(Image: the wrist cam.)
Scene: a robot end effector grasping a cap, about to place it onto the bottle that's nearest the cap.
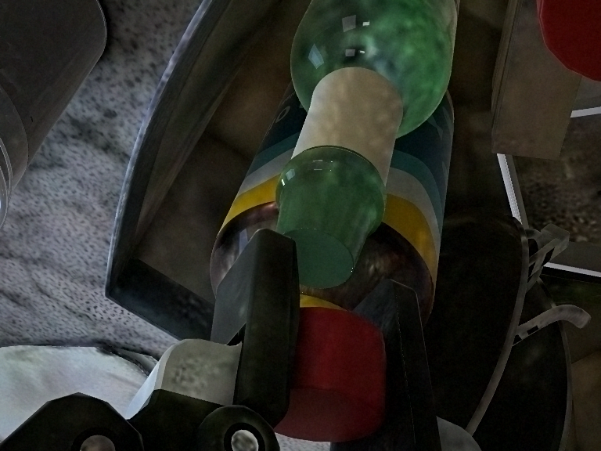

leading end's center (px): (321, 339)
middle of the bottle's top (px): (312, 259)
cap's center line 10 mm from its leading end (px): (316, 391)
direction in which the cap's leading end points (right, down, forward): [0.11, -0.78, 0.61]
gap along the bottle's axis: 22 mm
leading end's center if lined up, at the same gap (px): (287, 341)
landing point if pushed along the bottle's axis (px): (342, 257)
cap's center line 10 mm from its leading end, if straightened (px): (309, 385)

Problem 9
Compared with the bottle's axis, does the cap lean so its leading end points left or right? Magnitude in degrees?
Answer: left, 8°

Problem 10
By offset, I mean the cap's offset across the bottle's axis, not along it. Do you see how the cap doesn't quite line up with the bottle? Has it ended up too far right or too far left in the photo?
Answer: It's ended up too far right.

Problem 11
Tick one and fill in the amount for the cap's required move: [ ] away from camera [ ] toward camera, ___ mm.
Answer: Away from camera, 3 mm

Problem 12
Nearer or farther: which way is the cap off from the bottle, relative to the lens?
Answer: Nearer

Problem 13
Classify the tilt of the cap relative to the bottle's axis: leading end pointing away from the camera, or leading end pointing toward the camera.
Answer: toward

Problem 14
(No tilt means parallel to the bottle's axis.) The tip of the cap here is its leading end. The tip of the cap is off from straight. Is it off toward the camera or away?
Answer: toward
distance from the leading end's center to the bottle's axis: 7 mm
